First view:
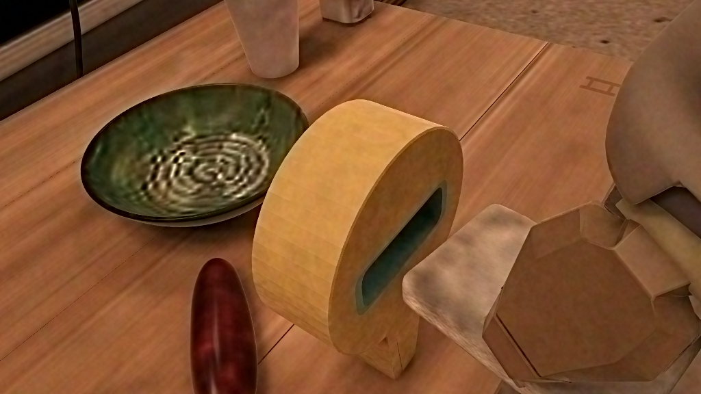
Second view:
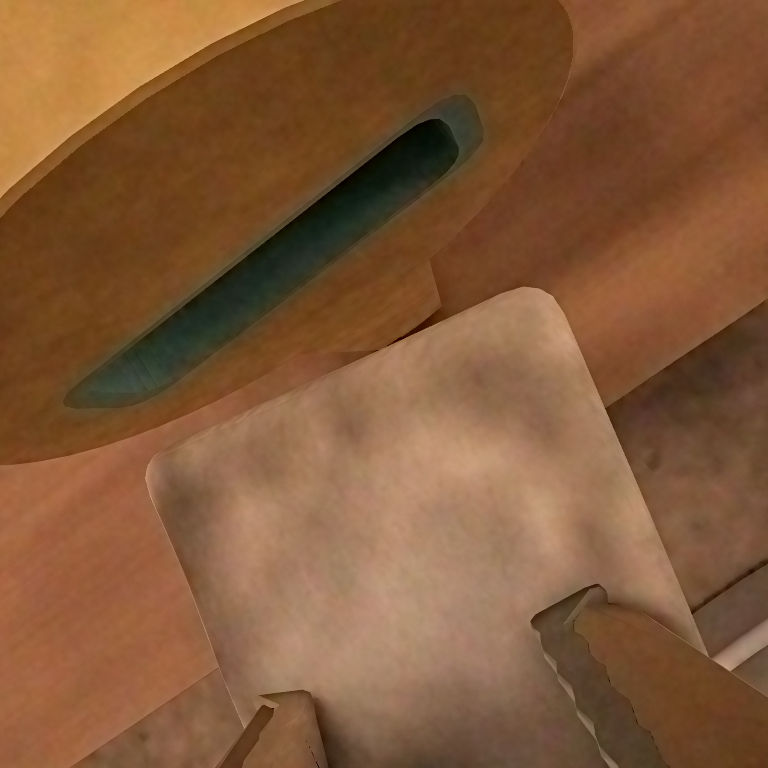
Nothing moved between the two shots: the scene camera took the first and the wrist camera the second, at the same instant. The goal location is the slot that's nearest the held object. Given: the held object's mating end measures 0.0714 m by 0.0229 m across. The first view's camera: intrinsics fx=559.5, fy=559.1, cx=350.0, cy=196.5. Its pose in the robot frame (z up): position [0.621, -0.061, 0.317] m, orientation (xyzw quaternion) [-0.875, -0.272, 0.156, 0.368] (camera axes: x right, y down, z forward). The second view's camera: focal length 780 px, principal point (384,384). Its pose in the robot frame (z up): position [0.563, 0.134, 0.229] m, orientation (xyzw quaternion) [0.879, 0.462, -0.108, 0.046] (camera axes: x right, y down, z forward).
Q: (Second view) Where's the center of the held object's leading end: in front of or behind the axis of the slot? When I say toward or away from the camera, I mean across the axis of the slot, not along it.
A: In front

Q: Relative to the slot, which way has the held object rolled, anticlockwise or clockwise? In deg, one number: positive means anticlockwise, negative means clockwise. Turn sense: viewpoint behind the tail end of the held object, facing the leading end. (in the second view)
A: 2

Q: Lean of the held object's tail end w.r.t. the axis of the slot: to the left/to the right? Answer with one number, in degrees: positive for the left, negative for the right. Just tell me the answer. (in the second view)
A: 11

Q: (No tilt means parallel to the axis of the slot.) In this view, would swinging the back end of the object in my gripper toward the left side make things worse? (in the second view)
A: Yes

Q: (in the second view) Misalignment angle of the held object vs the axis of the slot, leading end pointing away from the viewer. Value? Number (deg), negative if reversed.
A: -4

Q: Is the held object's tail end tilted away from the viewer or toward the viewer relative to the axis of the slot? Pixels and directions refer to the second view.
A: Away

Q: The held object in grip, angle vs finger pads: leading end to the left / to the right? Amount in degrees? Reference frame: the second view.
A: Left, 2 deg
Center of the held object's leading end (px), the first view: (447,246)
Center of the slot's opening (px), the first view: (405,244)
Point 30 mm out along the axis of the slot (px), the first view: (456,268)
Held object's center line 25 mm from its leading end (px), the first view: (489,275)
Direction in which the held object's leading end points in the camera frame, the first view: [-0.67, -0.48, 0.56]
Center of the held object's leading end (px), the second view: (339,370)
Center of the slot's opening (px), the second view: (277,270)
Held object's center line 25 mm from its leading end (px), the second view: (399,515)
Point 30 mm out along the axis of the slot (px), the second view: (368,409)
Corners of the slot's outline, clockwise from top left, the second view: (71,391), (439,105), (464,160), (157,393)
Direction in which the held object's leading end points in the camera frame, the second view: [-0.38, -0.92, 0.09]
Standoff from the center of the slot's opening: 23.6 mm
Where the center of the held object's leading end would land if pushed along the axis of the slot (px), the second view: (262,253)
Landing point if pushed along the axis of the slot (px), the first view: (406,228)

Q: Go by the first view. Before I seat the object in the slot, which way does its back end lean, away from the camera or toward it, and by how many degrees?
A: Toward the camera, by 6 degrees.

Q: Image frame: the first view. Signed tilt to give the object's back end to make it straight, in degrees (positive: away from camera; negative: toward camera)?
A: +6°
